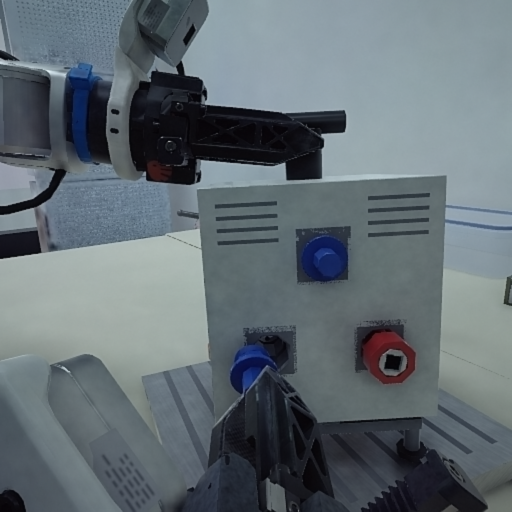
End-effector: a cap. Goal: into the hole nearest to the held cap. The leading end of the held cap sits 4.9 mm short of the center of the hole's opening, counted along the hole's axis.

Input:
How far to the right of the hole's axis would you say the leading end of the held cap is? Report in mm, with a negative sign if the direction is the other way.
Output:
-10

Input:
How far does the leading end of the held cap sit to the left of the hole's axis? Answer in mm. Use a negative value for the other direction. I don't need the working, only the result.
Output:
10

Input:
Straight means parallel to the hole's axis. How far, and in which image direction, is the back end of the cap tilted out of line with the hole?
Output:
3° to the right

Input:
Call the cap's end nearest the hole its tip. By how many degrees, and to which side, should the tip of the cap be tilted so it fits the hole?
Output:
3° to the right

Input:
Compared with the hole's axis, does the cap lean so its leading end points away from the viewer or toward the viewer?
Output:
toward

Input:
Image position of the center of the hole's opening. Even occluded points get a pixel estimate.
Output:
(270, 353)

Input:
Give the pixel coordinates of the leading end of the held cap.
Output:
(251, 357)

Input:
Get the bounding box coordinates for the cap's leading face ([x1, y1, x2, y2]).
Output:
[235, 343, 268, 371]

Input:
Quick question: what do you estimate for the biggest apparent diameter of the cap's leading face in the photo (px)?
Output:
34 px

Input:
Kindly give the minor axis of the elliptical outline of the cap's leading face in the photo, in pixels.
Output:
28 px

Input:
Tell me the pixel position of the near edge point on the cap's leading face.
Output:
(250, 343)

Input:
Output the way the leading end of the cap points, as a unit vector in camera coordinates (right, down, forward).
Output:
[-0.08, -0.36, 0.93]

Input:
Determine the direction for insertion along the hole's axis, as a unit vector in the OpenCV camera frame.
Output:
[-0.02, -0.20, 0.98]

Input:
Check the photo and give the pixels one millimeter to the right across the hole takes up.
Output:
1.9

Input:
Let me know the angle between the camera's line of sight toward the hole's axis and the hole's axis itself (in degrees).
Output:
25°

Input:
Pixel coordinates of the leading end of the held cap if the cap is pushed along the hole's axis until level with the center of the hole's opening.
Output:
(251, 353)
